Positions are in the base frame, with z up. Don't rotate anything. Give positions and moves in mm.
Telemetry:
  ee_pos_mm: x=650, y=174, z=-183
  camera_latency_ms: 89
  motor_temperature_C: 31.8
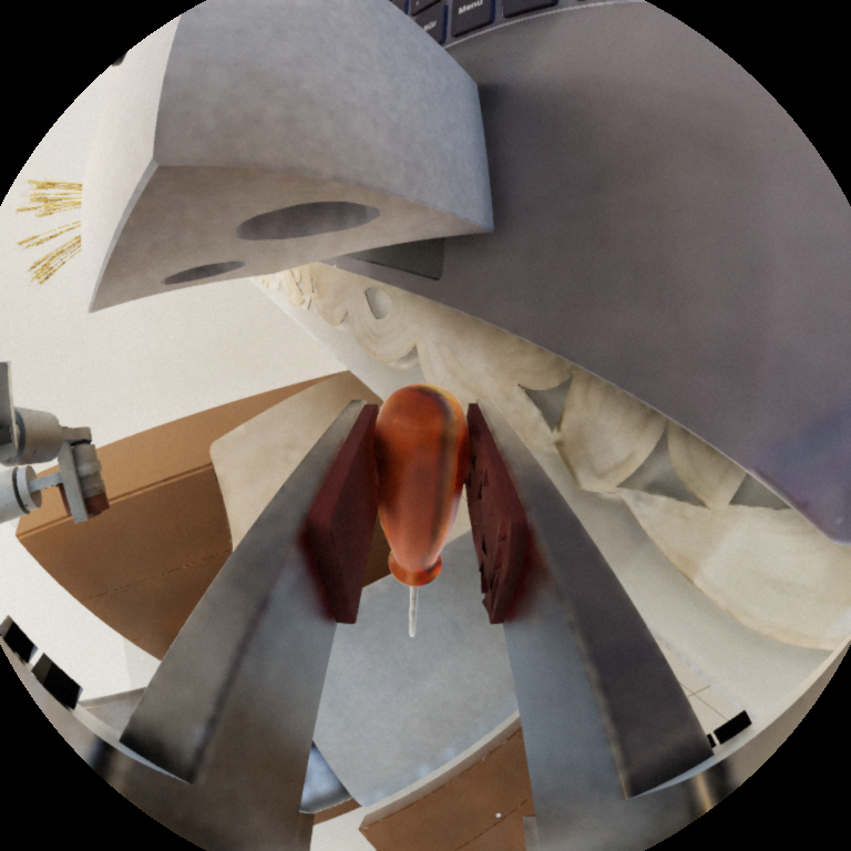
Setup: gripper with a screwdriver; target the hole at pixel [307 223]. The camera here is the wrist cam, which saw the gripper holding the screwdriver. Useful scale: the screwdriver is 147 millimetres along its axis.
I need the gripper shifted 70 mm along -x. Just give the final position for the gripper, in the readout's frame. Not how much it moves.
x=580, y=174, z=-183
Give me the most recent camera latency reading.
89 ms
